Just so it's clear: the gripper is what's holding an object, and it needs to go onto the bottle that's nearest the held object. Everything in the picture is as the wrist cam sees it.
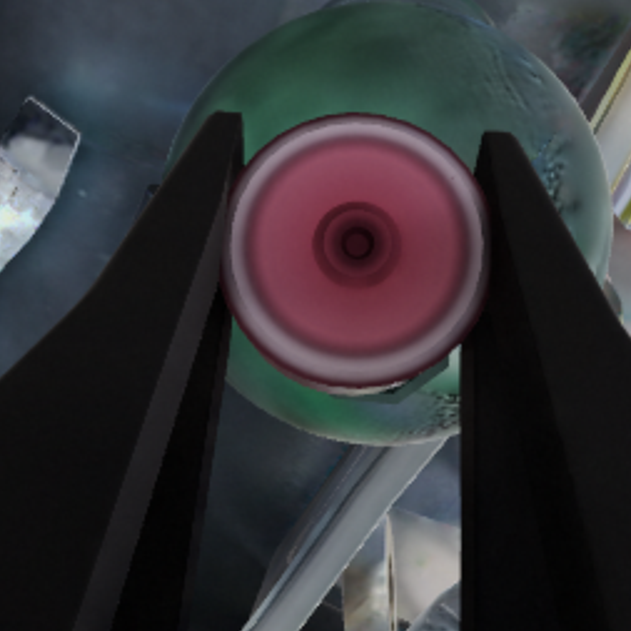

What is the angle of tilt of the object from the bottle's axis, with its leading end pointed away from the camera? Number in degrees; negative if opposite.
26
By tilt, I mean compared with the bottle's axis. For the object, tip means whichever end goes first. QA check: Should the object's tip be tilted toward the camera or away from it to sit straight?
The tip should be tilted 26° toward the camera.
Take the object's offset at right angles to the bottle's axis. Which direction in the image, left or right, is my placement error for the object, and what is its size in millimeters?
Left, 3.3 mm
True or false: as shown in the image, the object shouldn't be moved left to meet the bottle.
True
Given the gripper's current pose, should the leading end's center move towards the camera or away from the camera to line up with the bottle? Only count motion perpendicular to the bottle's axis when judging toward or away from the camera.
Away
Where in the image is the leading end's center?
(350, 275)
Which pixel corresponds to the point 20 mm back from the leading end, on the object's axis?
(357, 244)
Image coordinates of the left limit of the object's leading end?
(232, 256)
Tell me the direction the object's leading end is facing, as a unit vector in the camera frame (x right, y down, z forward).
[-0.01, 0.32, 0.95]
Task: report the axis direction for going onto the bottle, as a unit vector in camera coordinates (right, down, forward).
[0.08, -0.11, 0.99]
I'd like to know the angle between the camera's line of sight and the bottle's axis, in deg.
20°
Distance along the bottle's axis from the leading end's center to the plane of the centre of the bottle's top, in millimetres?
10.8 mm
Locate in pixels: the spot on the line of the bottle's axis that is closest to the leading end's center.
(368, 363)
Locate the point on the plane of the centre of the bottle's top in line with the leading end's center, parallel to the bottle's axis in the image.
(356, 248)
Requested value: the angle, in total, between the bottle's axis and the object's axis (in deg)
26°
